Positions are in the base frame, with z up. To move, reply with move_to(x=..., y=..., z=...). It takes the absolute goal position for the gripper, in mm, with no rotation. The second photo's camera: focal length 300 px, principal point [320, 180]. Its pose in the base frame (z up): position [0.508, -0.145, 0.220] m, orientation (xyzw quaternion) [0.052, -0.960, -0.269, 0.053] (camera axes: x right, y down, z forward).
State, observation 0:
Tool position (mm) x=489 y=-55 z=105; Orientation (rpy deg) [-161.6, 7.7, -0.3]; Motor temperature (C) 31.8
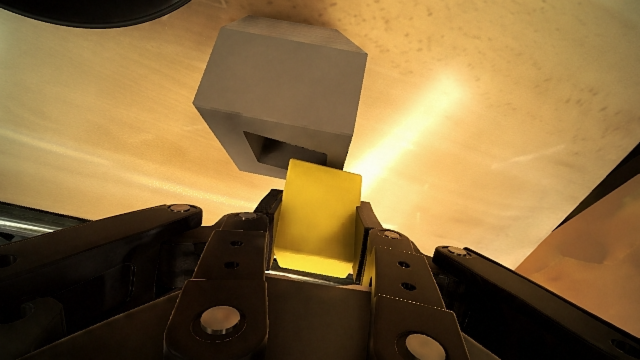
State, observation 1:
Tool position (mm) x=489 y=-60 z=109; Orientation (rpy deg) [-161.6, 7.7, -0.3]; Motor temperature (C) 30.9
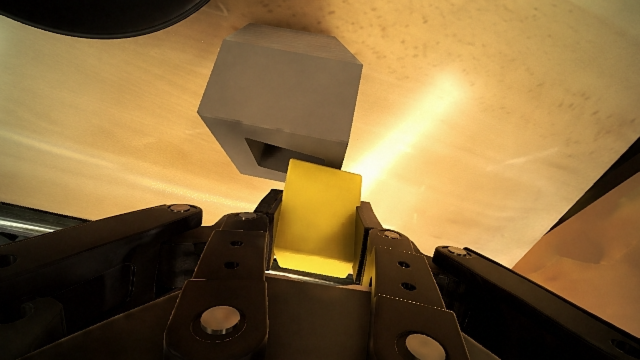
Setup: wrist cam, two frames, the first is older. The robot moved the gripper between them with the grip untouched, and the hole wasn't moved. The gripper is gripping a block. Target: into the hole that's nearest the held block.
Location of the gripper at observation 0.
x=489 y=-55 z=105
